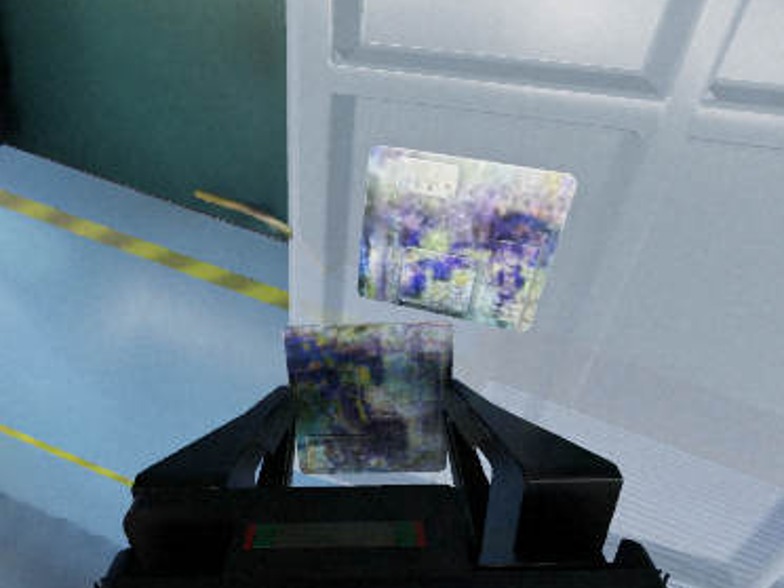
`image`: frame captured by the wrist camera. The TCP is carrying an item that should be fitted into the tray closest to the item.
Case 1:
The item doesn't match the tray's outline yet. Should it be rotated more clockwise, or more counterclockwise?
It should be rotated more clockwise.
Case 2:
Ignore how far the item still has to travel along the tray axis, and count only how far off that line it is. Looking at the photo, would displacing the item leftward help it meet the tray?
No
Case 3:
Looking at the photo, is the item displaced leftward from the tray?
Yes
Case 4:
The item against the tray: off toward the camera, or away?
away
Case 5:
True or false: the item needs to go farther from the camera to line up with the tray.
False
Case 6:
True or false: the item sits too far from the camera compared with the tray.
True
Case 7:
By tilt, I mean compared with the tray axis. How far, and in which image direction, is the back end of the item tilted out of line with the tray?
15° to the right
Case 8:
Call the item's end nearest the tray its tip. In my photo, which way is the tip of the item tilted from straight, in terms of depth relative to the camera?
Away from the camera
